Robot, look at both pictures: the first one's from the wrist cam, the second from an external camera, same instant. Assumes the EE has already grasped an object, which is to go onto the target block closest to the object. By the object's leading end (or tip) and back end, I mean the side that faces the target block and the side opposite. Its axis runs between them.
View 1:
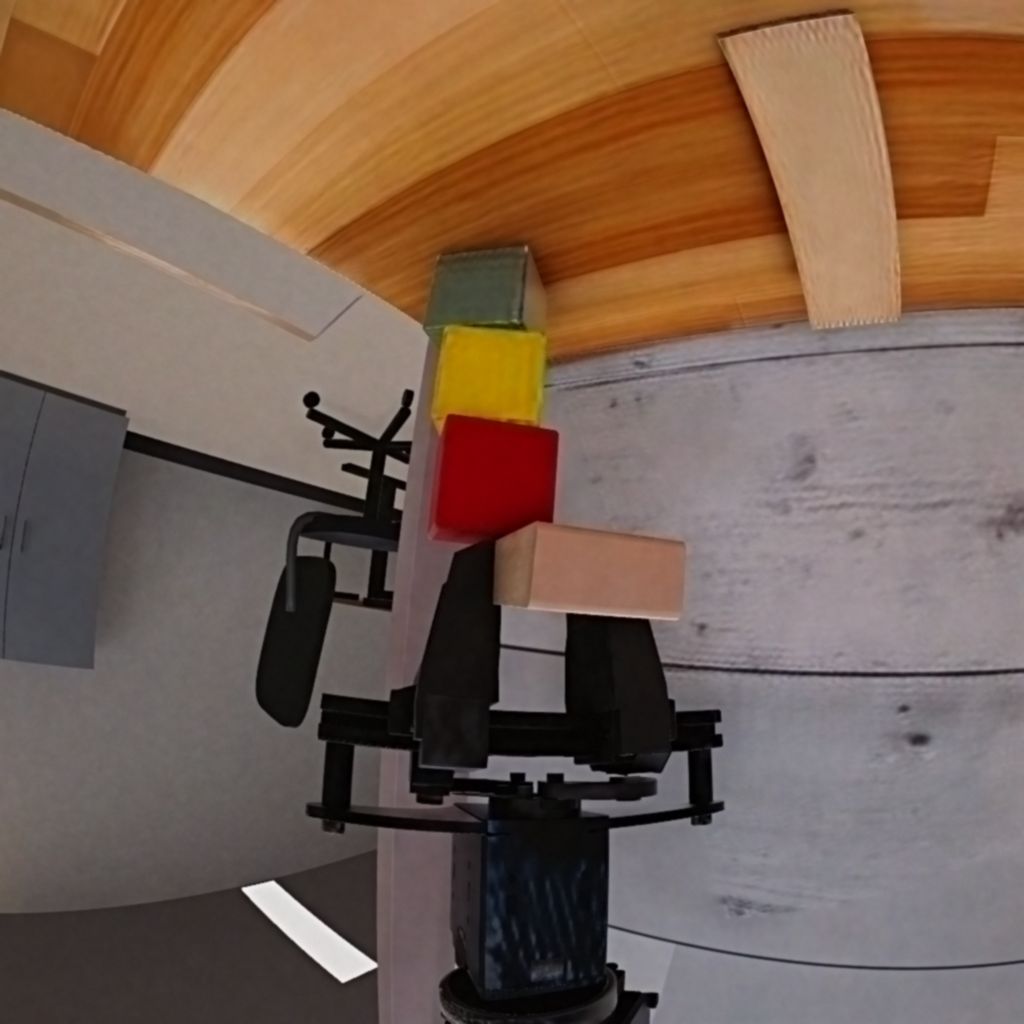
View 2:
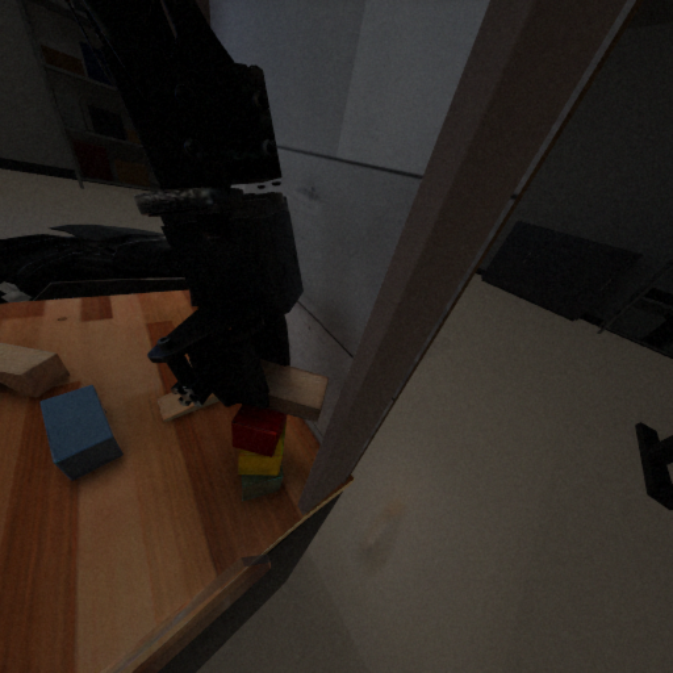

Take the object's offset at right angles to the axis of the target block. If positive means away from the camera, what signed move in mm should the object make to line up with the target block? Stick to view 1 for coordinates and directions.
+5.6 mm

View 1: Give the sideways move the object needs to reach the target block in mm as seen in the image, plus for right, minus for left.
-15.3 mm
